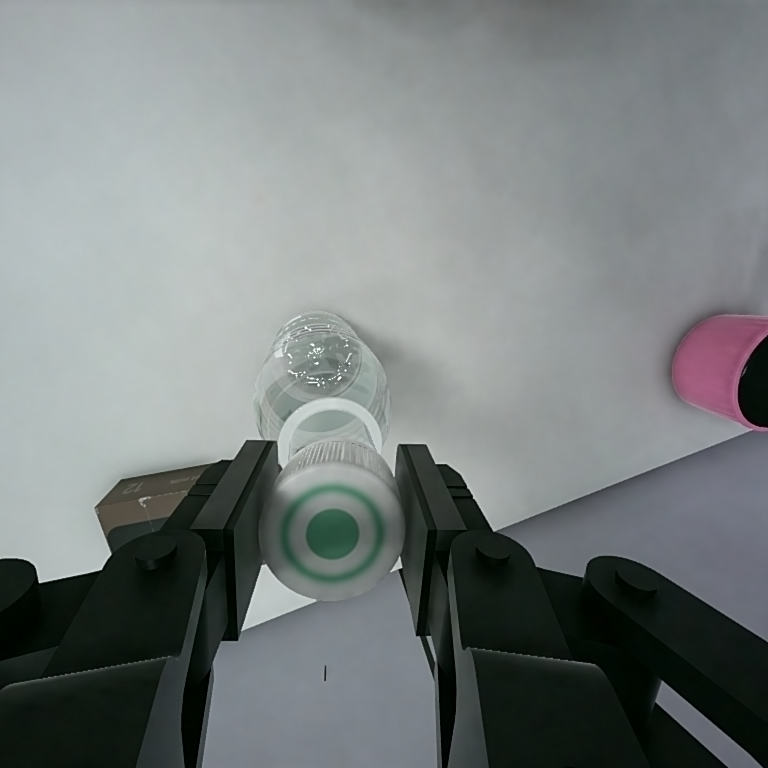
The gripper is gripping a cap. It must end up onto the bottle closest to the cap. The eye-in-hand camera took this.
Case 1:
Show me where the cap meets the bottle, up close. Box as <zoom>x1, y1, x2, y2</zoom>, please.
<zoom>190, 390, 410, 610</zoom>
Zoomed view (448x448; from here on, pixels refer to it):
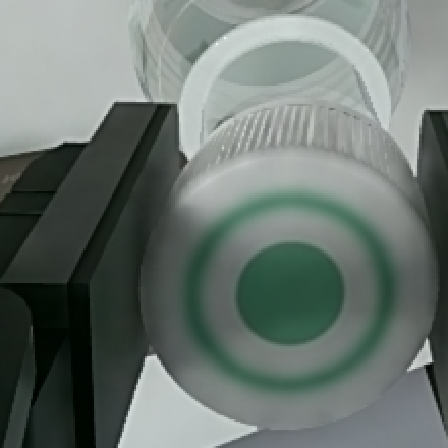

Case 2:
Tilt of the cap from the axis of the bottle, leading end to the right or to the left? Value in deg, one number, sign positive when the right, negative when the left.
6

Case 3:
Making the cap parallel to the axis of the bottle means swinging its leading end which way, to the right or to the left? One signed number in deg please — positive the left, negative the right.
6

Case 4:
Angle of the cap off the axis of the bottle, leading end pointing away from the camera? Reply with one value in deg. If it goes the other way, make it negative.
10

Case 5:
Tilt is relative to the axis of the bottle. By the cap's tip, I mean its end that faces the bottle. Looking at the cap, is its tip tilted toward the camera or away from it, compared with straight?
away

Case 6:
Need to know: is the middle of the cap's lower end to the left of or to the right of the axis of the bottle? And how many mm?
Left, 0.5 mm

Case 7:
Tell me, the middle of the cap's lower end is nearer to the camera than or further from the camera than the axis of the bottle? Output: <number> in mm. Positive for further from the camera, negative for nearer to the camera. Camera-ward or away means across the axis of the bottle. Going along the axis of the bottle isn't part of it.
1.8

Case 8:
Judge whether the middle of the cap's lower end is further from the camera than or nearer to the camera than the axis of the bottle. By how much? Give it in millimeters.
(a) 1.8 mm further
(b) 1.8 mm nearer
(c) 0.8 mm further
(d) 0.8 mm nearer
a

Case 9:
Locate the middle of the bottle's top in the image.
x=296, y=175

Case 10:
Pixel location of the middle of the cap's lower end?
x=299, y=215

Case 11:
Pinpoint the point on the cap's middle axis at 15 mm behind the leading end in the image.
x=293, y=272

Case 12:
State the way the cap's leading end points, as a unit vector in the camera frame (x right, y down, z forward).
[-0.08, -0.11, 0.99]

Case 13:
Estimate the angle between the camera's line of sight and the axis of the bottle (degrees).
29°

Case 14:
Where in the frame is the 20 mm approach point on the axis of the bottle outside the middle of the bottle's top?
x=311, y=265

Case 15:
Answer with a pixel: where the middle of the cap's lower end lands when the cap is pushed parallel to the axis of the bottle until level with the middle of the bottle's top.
x=295, y=187

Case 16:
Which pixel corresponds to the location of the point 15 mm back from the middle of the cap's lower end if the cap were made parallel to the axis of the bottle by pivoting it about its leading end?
x=311, y=291

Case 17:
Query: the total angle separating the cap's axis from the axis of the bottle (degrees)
11°
